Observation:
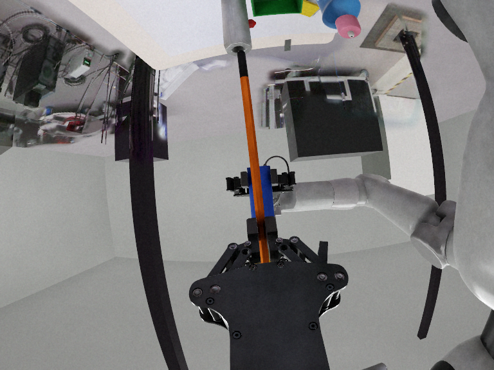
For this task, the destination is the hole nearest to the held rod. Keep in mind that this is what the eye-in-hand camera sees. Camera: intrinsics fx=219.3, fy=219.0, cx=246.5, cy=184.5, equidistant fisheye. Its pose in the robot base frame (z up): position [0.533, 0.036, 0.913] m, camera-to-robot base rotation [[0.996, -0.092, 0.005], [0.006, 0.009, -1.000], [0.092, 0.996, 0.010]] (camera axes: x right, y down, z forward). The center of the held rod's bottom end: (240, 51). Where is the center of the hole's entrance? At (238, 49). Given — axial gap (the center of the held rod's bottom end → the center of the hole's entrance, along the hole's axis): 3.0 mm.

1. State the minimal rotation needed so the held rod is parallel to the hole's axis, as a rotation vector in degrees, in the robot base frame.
[-2, -1, 0]
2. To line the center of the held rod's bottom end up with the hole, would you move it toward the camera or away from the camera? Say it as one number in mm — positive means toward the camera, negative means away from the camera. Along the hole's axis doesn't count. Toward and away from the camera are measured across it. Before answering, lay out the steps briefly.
Leading end at (240, 51), hole at (238, 49)
Gap along the axis ≈ 3.0 mm
Pushed straight in, it lands at (240, 48)
Its miss has a component of 1.2 px toward the camera
Scale that way ≈ 0.62 px/mm
Offset = 1.2 / 0.62 = 1.9 mm
=> -1.9
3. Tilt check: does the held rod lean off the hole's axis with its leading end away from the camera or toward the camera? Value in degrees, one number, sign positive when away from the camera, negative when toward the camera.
-2
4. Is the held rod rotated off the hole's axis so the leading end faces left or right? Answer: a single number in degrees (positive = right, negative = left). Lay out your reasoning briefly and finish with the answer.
Leading end at (240, 51)
50 mm back along its center line: (247, 102)
If it were straight, that would be at (246, 101)
The difference has a component of 1.2 px right
At about 1.25 px/mm, that's 1.2 / 1.25 = 1.0 mm
Its tail end leans asin(1.0 / 50) = 1° that way, so its leading end points left
=> -1
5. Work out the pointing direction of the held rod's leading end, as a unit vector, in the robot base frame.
[-0.02, 0.04, -1.00]
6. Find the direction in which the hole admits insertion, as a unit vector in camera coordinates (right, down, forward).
[-0.09, -1.00, -0.01]
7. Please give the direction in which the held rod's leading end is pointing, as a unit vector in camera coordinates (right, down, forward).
[-0.11, -0.99, -0.05]
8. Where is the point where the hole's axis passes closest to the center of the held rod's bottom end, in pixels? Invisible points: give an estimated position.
(238, 52)
